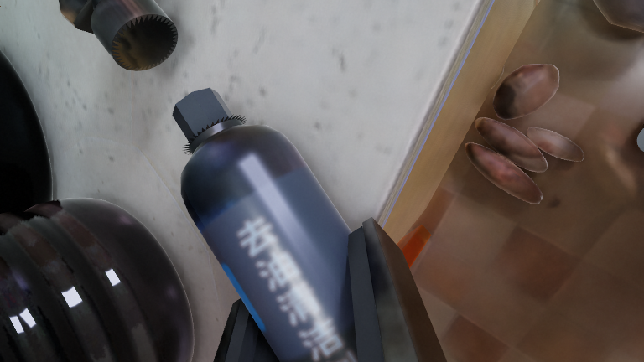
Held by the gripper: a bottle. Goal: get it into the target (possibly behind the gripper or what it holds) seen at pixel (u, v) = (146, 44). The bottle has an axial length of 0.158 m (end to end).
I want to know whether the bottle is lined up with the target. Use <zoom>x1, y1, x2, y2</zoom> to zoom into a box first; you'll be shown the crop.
<zoom>50, 0, 320, 270</zoom>
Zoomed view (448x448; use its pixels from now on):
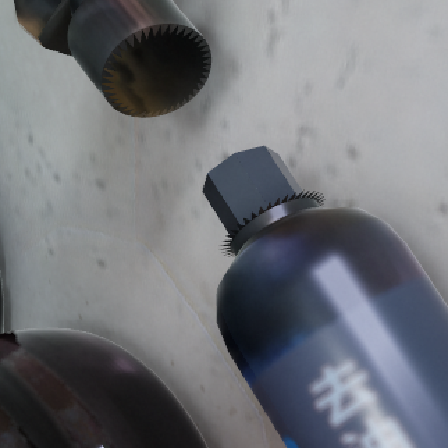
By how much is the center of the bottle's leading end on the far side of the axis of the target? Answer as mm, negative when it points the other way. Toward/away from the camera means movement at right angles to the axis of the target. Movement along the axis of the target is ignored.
0
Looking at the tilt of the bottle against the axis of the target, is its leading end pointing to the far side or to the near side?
near side
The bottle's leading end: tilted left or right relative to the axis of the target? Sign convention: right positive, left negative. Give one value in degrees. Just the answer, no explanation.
6.2
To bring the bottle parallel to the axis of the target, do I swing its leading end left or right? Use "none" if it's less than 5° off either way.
left
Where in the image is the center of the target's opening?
[160, 74]
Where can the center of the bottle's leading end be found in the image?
[241, 172]
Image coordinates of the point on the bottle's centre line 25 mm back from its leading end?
[293, 254]
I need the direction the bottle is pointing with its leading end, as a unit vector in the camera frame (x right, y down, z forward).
[-0.55, -0.83, 0.08]
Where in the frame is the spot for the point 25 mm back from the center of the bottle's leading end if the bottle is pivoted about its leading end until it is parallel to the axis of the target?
[300, 245]
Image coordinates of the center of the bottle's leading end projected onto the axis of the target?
[240, 173]
